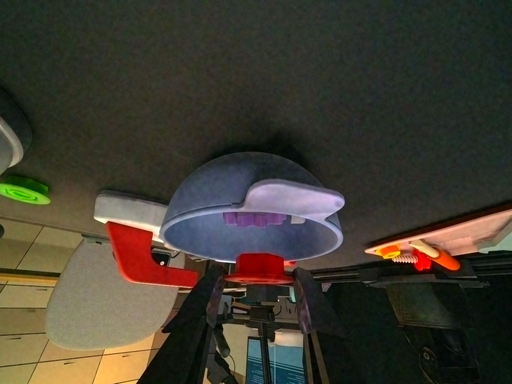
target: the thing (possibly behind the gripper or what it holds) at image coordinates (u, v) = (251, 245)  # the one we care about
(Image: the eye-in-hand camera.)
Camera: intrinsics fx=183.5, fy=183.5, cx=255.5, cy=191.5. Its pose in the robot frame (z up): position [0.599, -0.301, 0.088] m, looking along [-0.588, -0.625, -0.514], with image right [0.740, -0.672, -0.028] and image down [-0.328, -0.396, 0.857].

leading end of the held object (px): (259, 257)
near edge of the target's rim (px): (249, 211)
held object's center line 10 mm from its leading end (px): (258, 276)
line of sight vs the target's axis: 76 degrees
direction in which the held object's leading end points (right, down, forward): [0.03, -0.87, 0.49]
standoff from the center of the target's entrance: 12.0 mm
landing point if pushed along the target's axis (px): (259, 236)
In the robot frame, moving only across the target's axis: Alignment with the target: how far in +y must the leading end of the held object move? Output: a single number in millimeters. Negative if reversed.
-12.8
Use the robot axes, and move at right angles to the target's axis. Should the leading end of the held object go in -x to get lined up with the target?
yes
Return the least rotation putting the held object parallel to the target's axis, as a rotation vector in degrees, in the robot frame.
[-1, 1, 0]
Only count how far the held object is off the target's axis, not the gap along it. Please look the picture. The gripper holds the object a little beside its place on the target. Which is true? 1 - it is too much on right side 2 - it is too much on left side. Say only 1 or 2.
1
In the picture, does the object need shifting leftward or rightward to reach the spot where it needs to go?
It needs shifting leftward.
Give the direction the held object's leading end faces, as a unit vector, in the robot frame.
[0.02, 0.02, -1.00]
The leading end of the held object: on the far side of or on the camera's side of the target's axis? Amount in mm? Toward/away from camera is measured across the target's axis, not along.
Can't tell exactly from this view: probably between 25.0 mm to the camera's side and 14.0 mm to the camera's side. I'd look again from closer, or from another side.
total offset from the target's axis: 23.0 mm
